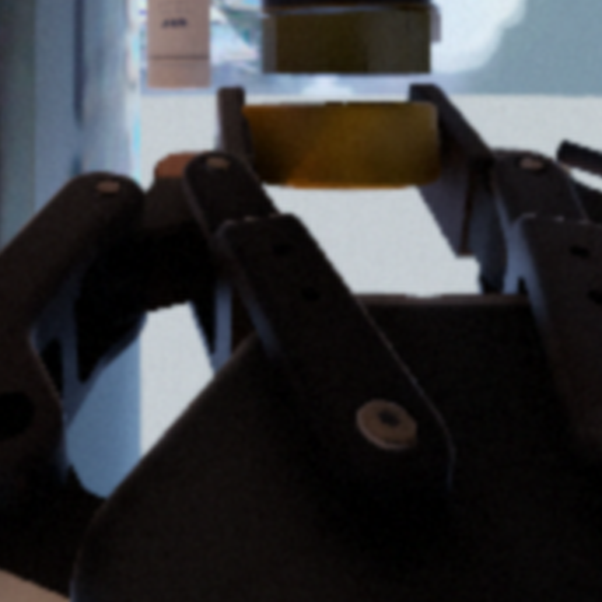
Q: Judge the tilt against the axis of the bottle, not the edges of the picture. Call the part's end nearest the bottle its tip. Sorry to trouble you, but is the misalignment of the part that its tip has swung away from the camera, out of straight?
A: Yes

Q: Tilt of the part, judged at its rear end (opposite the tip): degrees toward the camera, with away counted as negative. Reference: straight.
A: 3°

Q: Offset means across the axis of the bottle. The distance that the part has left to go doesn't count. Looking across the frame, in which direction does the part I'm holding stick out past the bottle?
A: To the left.

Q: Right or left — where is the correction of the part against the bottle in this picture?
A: Right

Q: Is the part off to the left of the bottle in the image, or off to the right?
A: It's off to the left.
